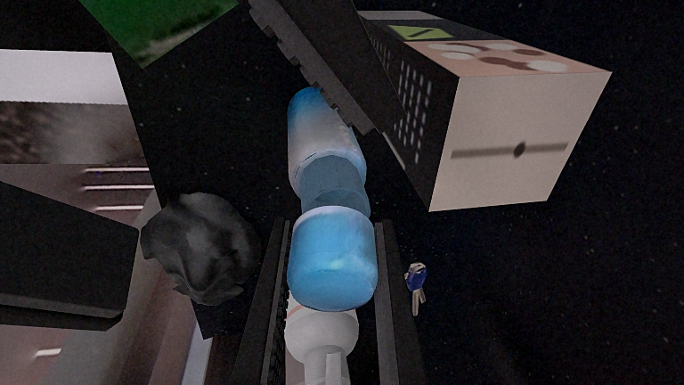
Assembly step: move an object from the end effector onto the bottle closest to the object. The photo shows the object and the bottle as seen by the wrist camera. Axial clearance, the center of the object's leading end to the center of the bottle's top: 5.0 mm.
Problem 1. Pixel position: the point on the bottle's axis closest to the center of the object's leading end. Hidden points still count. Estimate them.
[338, 222]
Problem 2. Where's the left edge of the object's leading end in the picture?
[293, 237]
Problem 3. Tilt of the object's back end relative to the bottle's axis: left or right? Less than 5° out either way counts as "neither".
left
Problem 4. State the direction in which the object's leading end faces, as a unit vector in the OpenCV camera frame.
[0.00, -0.67, 0.74]
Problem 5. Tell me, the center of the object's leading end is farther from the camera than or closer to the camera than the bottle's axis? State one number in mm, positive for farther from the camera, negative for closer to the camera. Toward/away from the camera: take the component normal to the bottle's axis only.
7
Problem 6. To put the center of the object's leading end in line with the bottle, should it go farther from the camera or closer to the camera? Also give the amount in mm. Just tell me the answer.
7 mm closer
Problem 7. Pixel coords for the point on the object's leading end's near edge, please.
[326, 205]
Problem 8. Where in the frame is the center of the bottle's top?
[337, 215]
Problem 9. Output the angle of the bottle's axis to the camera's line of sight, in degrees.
41
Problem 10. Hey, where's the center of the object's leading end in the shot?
[333, 234]
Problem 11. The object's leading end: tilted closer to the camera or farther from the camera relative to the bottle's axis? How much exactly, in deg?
5° closer
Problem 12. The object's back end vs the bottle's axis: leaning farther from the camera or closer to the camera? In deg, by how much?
5° farther
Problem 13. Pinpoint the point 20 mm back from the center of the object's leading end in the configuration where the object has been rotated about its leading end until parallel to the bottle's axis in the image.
[339, 267]
